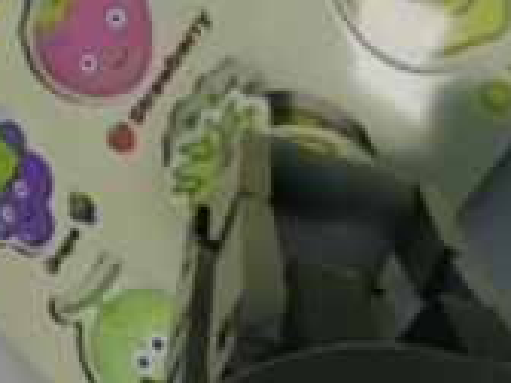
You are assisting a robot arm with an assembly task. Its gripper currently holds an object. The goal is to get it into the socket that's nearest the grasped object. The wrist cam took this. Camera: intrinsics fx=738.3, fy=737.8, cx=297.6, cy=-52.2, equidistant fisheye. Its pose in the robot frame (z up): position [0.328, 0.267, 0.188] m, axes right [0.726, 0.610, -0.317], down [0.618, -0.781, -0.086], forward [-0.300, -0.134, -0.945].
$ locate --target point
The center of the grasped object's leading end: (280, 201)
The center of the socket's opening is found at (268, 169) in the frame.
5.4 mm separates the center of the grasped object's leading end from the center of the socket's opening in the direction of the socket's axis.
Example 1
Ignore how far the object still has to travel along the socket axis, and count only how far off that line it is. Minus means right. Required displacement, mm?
5.5 mm
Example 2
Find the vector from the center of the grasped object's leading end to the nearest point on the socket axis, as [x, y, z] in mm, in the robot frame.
[-8.8, 1.9, 0.0]
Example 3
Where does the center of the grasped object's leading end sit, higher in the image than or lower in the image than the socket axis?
Lower
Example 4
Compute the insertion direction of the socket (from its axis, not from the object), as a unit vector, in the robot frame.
[0.00, 0.00, -1.00]
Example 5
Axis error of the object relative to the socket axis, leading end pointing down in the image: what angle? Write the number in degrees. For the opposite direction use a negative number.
-1
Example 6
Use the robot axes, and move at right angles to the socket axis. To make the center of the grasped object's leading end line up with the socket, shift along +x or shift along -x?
-x
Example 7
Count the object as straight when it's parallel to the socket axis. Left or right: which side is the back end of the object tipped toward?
Right
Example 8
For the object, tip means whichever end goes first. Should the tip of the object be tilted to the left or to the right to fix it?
The tip should be tilted to the right.
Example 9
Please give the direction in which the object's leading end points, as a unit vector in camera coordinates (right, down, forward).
[0.27, 0.06, 0.96]
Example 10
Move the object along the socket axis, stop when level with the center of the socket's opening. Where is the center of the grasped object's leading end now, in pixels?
(287, 196)
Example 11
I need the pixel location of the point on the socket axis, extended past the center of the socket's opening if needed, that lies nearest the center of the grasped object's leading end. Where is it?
(261, 173)
